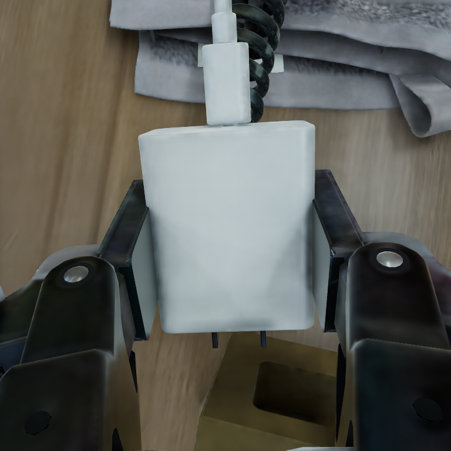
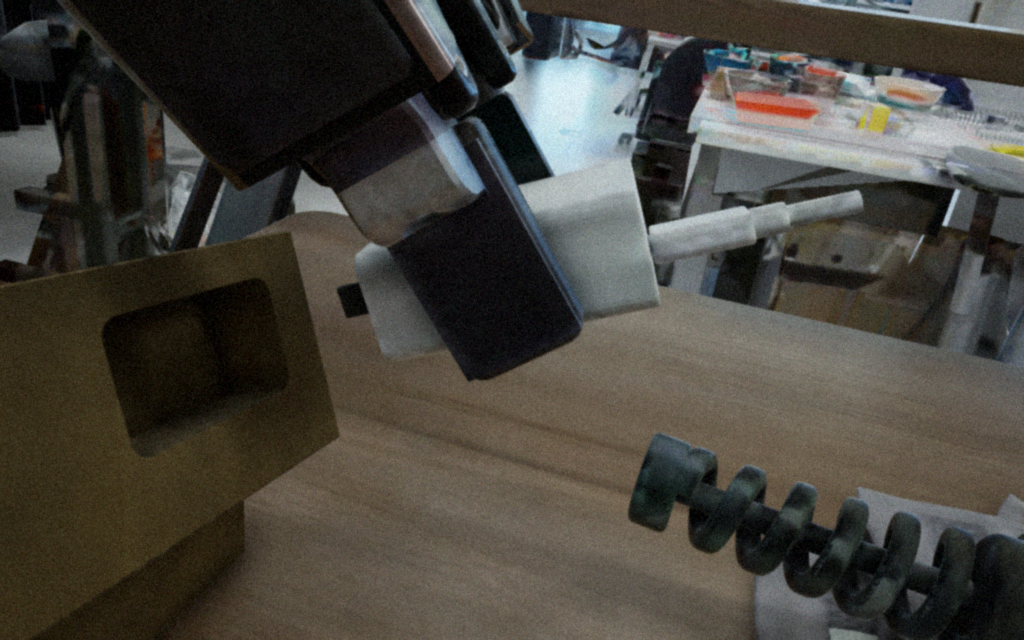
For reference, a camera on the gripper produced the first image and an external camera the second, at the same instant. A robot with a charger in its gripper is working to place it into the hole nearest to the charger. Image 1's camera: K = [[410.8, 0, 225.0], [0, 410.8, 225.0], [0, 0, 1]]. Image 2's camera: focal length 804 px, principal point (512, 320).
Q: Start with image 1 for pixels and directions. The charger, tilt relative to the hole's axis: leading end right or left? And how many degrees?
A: right, 11°
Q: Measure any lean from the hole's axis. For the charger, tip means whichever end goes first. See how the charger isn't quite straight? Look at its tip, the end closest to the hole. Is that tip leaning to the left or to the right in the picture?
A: Right
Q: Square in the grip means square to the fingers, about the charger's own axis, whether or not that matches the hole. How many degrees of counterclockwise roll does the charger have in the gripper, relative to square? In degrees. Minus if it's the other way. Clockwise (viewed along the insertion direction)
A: -1
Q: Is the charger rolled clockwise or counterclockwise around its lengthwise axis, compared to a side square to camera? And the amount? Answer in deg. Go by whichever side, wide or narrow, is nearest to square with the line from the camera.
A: clockwise, 3°
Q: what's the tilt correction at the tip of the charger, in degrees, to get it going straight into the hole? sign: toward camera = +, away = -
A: +3°
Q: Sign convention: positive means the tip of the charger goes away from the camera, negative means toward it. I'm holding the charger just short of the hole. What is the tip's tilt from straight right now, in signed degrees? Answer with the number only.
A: 3
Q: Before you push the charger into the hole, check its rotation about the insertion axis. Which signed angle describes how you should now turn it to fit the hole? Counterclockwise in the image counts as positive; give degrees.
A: -9°
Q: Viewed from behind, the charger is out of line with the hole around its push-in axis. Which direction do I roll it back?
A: Clockwise
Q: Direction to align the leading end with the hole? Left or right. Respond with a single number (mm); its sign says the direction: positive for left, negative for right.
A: -25
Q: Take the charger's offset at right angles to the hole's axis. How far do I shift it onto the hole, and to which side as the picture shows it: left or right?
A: 25 mm to the right
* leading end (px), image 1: (239, 341)
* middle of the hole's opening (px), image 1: (325, 397)
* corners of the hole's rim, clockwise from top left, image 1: (260, 359), (392, 389), (408, 447), (250, 407)
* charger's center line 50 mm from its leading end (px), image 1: (228, 153)
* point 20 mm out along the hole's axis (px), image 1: (340, 335)
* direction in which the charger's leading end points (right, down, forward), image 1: [0.06, 0.95, 0.29]
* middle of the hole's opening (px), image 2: (208, 358)
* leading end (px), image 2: (352, 292)
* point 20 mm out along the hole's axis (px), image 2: (307, 344)
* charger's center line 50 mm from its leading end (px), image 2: (610, 232)
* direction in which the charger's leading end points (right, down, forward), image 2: [-0.96, 0.21, 0.19]
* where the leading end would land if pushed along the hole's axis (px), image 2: (291, 302)
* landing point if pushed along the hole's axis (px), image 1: (232, 385)
